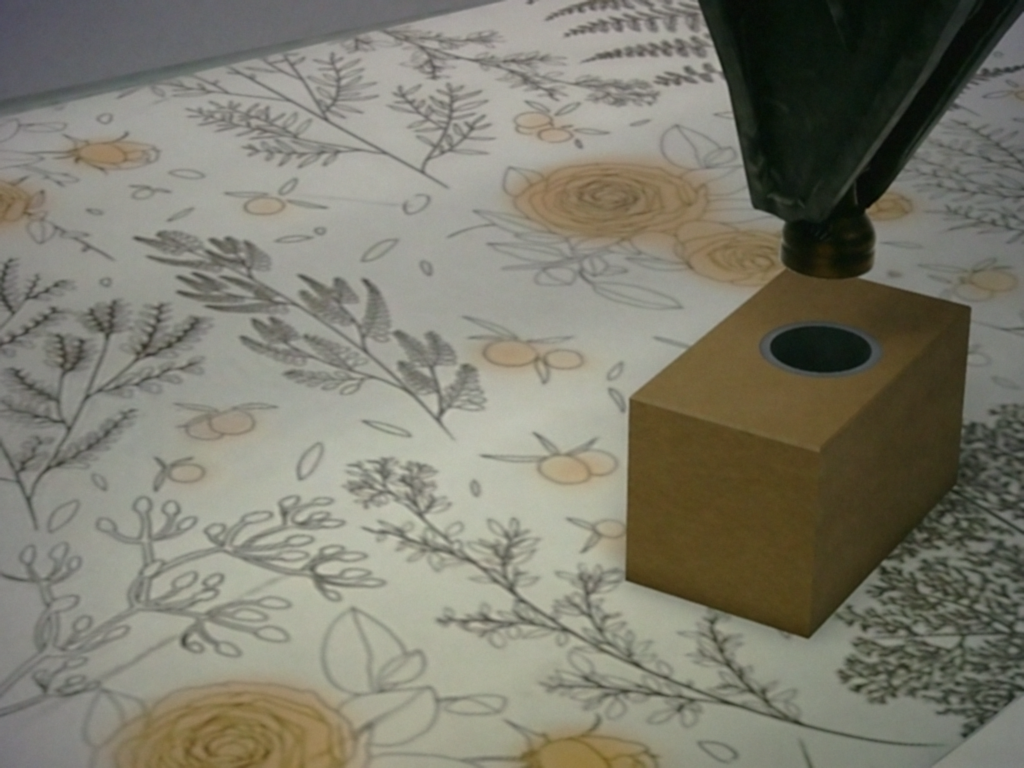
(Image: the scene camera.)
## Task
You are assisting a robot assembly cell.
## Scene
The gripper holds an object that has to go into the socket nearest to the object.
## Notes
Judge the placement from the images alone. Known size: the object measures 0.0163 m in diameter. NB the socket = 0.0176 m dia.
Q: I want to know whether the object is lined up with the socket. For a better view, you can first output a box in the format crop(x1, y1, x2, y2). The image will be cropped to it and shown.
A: crop(700, 180, 920, 400)
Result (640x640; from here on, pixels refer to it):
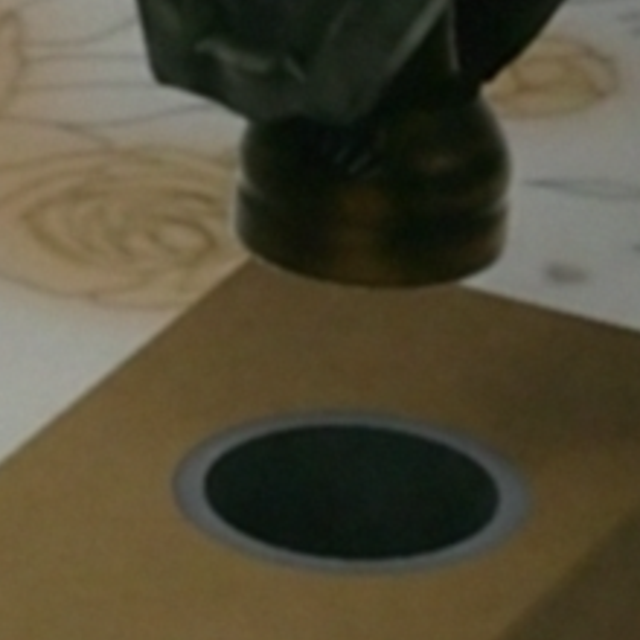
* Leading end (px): (368, 238)
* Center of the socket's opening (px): (351, 491)
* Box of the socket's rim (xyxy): [203, 424, 499, 560]
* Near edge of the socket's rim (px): (347, 560)
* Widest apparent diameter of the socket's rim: 297 px
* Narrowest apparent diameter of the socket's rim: 135 px
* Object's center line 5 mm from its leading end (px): (375, 159)
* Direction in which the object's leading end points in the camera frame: [-0.03, 0.90, 0.42]
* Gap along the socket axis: 16.6 mm
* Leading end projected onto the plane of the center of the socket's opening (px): (354, 491)
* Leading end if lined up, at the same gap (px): (365, 238)
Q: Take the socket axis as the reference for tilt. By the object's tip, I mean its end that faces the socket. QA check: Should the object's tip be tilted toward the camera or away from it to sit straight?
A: The tip should be tilted 3° away from the camera.
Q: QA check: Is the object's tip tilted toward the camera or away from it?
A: The tip is tilted 3° toward the camera.
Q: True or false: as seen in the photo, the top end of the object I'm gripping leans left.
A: False
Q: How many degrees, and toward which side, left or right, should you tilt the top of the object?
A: 2 degrees, left
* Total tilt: 4 degrees
